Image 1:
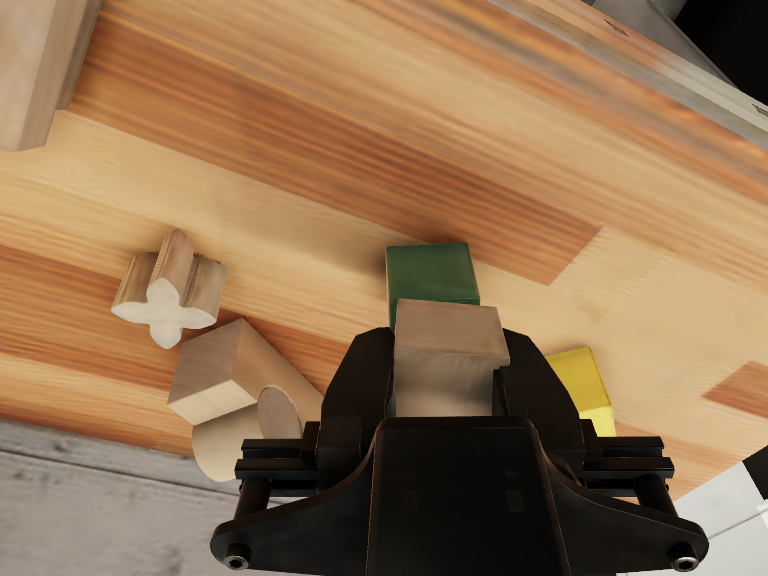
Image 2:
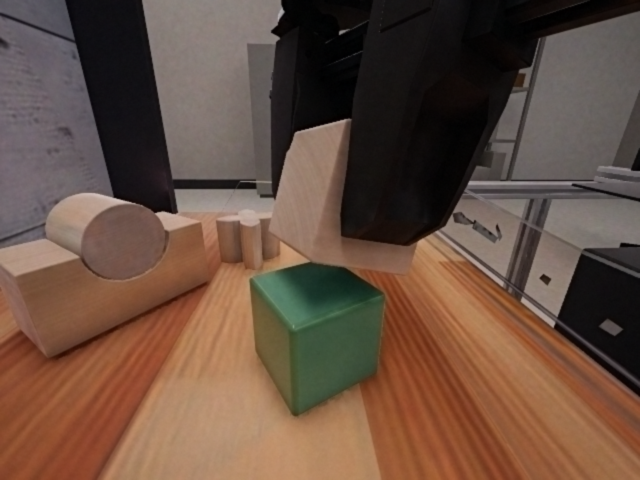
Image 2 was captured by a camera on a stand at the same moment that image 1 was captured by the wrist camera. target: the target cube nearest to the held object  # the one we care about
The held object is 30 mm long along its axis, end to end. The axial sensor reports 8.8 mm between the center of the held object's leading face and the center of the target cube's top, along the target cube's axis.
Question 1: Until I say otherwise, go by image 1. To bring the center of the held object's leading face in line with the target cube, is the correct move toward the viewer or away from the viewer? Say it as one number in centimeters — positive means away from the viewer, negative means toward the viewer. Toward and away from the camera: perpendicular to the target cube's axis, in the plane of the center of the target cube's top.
0.48

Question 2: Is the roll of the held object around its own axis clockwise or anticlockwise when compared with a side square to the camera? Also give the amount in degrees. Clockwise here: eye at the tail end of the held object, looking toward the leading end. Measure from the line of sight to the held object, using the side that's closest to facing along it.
Clockwise, 11 deg

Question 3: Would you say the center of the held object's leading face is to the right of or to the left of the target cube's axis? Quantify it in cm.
Right, 0.20 cm

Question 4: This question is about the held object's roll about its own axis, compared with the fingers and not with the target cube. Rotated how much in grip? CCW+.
-7°

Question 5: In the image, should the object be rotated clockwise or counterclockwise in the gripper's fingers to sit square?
counterclockwise

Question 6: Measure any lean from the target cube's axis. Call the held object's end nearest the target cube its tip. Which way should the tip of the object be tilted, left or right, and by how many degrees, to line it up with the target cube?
Left, 2 degrees

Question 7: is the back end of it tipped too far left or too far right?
left

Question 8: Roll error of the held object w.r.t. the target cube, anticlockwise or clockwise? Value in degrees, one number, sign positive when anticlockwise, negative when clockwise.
-6

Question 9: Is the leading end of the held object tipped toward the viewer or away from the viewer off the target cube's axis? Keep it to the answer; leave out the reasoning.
Away

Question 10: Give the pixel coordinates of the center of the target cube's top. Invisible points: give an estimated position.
(434, 332)

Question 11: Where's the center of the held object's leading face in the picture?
(441, 342)

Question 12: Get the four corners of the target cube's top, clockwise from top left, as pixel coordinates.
(389, 303), (481, 299), (474, 359), (391, 363)

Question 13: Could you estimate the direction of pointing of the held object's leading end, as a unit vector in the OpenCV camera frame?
[0.05, -0.42, 0.91]

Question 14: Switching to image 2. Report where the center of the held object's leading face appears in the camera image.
(332, 253)

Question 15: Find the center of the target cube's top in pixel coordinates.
(314, 284)

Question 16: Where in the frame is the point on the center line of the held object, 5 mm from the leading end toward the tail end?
(337, 236)

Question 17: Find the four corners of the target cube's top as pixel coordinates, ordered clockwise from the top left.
(247, 275), (329, 255), (388, 293), (290, 329)

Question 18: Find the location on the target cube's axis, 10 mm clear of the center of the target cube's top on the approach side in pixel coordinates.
(314, 251)

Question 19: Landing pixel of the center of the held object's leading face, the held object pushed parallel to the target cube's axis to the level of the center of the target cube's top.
(331, 281)

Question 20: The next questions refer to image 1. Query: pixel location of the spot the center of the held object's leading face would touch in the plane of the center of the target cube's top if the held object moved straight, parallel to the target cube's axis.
(438, 322)

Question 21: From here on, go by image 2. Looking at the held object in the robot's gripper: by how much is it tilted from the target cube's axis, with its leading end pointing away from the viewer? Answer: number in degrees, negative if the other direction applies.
-14

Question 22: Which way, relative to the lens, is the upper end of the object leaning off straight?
Away from the lens
